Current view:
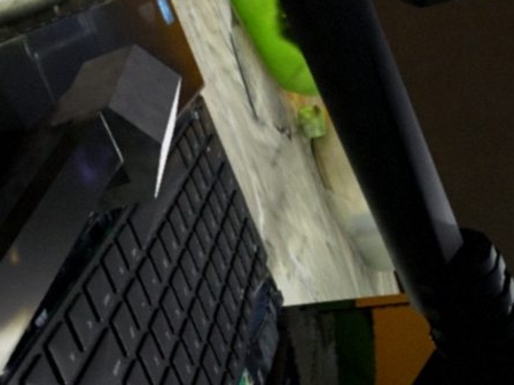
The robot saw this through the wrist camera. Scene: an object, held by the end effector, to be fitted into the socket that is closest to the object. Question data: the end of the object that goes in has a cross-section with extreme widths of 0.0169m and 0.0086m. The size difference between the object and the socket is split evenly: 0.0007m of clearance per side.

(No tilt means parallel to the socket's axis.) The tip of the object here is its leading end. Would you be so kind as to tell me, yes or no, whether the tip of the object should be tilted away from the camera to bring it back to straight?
Yes

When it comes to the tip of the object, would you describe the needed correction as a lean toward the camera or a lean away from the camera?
Away

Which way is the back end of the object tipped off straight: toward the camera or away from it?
The back end is tipped away from the camera.

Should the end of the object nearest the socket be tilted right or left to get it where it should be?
left

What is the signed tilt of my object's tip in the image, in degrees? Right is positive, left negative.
7°

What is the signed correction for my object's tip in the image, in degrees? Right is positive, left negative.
-7°

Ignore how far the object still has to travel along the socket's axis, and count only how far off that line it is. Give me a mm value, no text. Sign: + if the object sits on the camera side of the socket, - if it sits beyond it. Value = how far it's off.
11.7

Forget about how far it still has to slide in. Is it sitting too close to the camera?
Yes
